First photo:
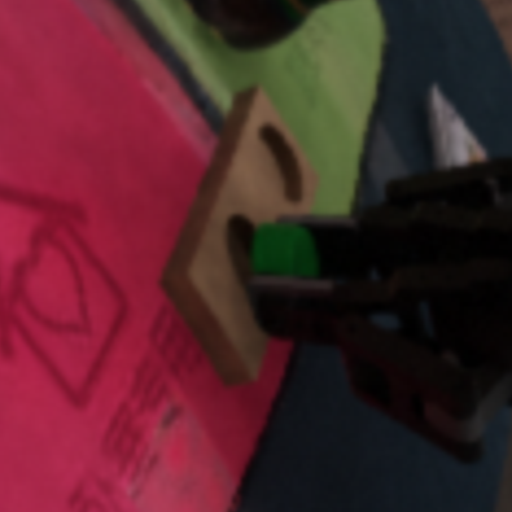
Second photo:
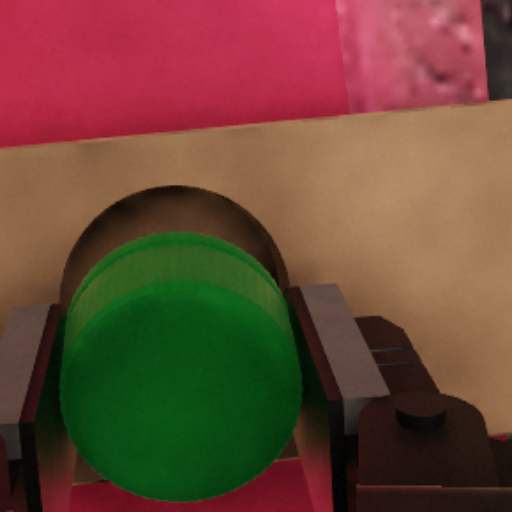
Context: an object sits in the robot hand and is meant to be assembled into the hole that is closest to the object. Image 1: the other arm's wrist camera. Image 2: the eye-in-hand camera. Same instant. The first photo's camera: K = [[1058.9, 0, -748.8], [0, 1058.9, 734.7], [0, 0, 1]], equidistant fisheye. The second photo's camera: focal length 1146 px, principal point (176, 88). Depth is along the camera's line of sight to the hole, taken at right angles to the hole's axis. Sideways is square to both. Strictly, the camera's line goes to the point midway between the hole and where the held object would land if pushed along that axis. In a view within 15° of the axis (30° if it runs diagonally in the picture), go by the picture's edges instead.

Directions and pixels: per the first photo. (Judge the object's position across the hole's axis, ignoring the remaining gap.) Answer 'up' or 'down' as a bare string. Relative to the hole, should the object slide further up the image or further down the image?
up

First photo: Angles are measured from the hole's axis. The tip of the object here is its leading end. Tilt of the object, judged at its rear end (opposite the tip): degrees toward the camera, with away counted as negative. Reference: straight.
-5°

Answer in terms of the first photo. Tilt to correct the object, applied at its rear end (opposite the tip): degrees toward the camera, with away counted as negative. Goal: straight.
5°

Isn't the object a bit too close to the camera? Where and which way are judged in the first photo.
No

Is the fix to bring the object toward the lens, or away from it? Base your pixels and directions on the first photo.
Toward the lens, 1 mm.

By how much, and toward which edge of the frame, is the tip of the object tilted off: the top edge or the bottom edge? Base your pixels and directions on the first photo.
18° toward the top edge

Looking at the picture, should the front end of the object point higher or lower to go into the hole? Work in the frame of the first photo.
lower

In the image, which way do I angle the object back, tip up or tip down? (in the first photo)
Tip down
